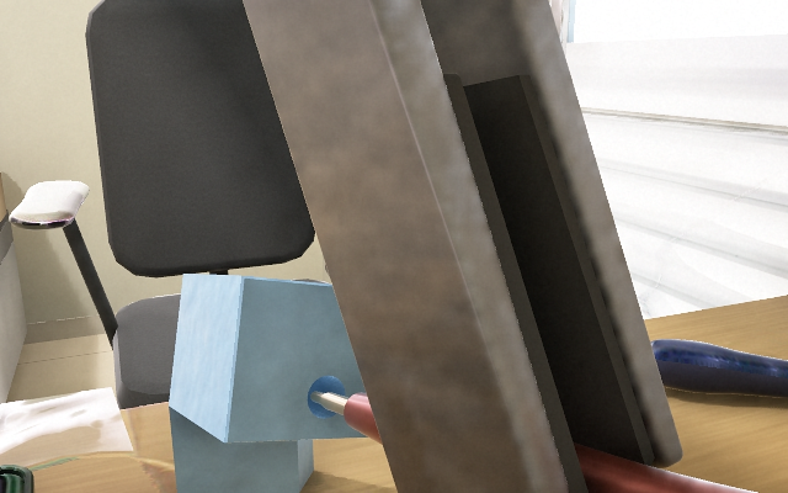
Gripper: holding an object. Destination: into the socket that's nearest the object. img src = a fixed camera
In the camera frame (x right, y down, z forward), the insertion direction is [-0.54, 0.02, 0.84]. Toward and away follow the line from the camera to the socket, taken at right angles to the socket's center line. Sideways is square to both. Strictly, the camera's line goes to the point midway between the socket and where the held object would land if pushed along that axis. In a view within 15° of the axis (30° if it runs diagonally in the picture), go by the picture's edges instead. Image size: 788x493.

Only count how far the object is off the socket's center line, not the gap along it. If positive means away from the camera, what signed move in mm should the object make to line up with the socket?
+4.6 mm
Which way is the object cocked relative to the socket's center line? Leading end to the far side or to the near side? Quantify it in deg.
near side, 1.1 degrees
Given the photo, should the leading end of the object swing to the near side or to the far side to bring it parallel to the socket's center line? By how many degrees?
far side, 1.1 degrees
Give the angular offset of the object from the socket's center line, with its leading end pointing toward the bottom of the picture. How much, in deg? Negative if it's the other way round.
1.0
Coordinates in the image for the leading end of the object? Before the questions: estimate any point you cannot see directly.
[310, 394]
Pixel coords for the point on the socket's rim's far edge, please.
[343, 403]
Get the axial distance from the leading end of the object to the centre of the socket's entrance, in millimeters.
1.7 mm
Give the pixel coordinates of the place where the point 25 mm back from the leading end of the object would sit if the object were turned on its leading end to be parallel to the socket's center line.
[372, 417]
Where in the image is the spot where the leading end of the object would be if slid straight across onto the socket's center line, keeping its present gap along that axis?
[330, 398]
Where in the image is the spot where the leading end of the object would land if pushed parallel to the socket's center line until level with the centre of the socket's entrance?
[307, 393]
